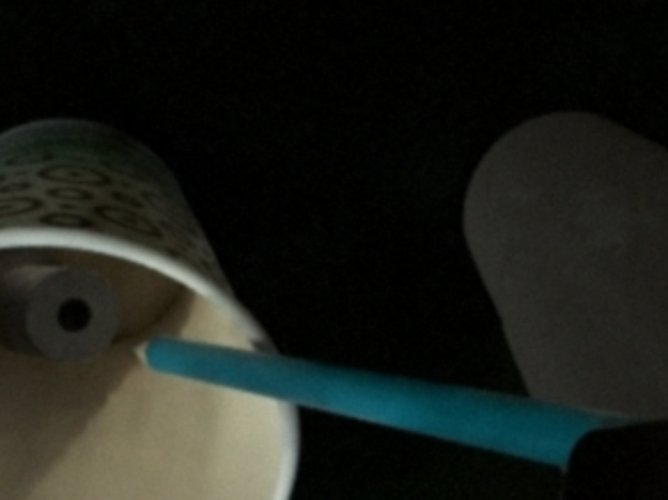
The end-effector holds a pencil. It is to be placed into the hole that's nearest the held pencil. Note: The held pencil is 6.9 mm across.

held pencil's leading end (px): [134, 347]
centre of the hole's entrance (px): [74, 315]
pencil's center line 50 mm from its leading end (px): [244, 370]
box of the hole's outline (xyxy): [56, 298, 91, 332]
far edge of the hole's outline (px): [90, 317]
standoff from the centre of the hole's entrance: 33 mm
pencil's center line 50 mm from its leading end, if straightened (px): [248, 366]
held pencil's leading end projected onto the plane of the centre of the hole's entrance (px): [78, 338]
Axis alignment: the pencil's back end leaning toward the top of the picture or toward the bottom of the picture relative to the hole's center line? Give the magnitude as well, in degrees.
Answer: down, 1°
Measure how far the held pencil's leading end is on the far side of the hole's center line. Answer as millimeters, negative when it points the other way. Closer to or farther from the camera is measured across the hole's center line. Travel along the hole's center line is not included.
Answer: 2
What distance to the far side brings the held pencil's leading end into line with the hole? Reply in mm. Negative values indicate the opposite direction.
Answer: -2
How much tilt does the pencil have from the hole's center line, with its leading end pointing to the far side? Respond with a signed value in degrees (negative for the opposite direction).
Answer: 1
